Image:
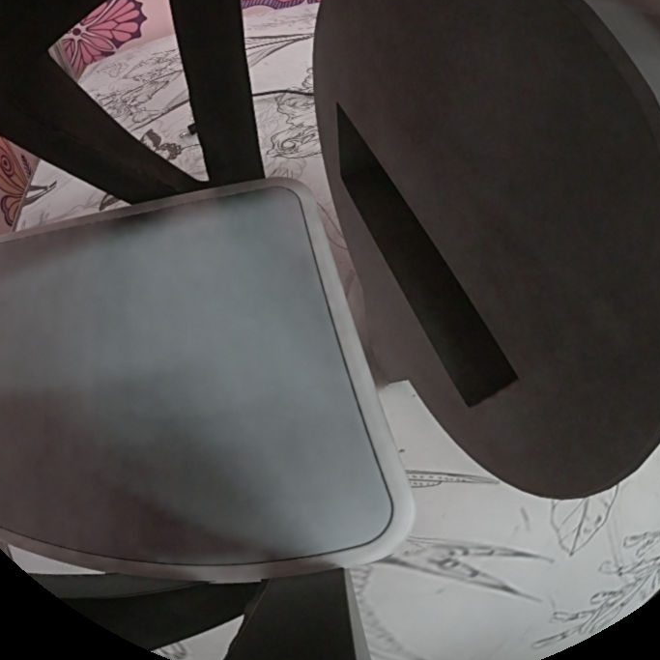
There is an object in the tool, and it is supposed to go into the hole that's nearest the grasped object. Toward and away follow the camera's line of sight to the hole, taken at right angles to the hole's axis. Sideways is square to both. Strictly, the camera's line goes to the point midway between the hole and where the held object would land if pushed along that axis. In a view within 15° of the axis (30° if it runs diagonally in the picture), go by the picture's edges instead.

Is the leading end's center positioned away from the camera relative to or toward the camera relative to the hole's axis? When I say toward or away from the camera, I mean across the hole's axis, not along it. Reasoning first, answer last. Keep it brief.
Leading end at (352, 346), hole at (399, 245)
Gap along the axis ≈ 17.6 mm
Pushed straight in, it lands at (441, 308)
Its miss has a component of 14.7 px toward the camera
Scale that way ≈ 1.74 px/mm
Offset = 14.7 / 1.74 = 8.4 mm
=> Toward
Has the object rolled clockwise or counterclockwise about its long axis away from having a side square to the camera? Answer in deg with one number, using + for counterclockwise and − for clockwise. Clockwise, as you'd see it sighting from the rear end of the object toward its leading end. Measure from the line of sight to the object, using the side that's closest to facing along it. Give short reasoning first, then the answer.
Across its leading end, its midline runs from (313, 214) to (410, 511)
Square to the camera, that would run from (312, 192) to (399, 498)
So it's rolled about 16° counterclockwise
=> 16
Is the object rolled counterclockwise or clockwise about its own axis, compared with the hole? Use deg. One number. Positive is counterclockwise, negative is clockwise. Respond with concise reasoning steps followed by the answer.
Across its leading end, its midline runs from (313, 214) to (410, 511)
Matched to the hole, that would run from (313, 214) to (410, 511)
So it's rolled about 0°
=> 0
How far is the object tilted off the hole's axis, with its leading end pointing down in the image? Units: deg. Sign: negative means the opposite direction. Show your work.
Leading end at (352, 346)
50 mm back along its center line: (93, 384)
If it were straight, that would be at (102, 413)
The difference has a component of 30.8 px up in the image
At about 5.3 px/mm, that's 30.8 / 5.3 = 5.8 mm
Its rear end leans asin(5.8 / 50) = 7° that way, so its leading end points down in the image
=> 7
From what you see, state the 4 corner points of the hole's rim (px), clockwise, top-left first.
(336, 100), (522, 384), (468, 409), (340, 178)
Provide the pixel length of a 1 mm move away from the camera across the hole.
1.6
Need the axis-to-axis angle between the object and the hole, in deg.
7°
